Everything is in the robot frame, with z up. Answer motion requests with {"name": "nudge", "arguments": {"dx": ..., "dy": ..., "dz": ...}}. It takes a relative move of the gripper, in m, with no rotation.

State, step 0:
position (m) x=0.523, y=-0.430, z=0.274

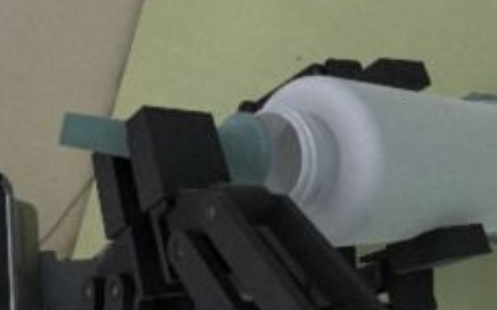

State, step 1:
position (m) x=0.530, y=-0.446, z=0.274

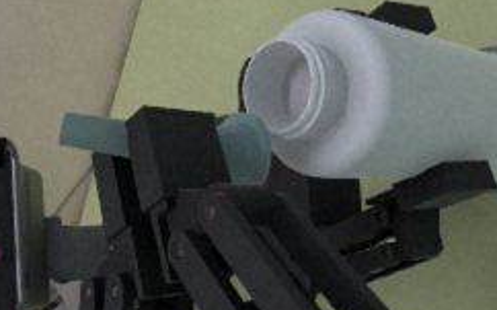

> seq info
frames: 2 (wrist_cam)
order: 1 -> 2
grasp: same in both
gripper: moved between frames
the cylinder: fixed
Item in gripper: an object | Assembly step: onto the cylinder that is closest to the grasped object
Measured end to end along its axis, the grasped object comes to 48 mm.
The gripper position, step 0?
x=0.523, y=-0.430, z=0.274
